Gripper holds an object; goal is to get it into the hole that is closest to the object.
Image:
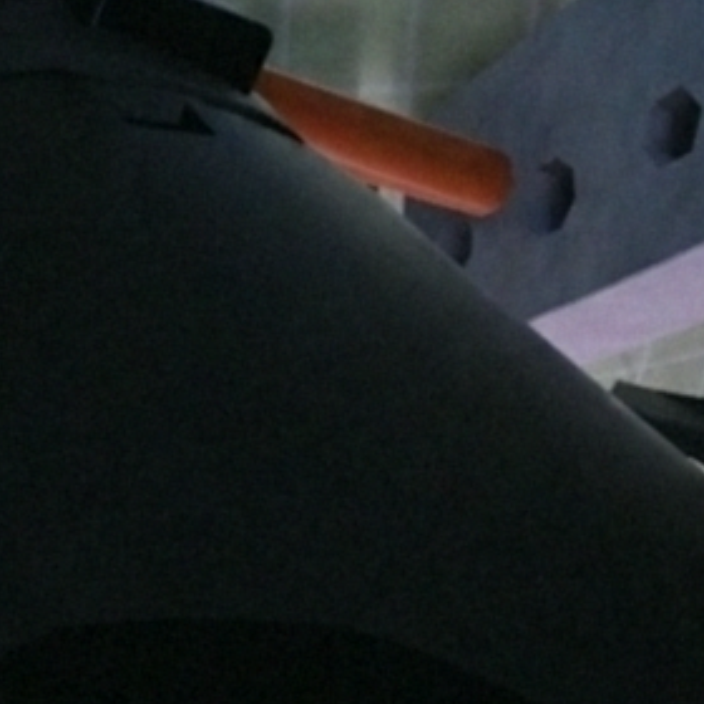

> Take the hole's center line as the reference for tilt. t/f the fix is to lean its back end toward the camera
false
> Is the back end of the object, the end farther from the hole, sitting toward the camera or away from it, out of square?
Toward the camera
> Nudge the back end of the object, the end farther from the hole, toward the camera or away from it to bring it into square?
Away from it
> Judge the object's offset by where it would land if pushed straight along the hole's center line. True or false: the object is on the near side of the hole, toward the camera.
False
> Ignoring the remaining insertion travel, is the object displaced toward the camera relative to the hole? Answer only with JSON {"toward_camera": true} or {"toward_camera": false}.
{"toward_camera": false}
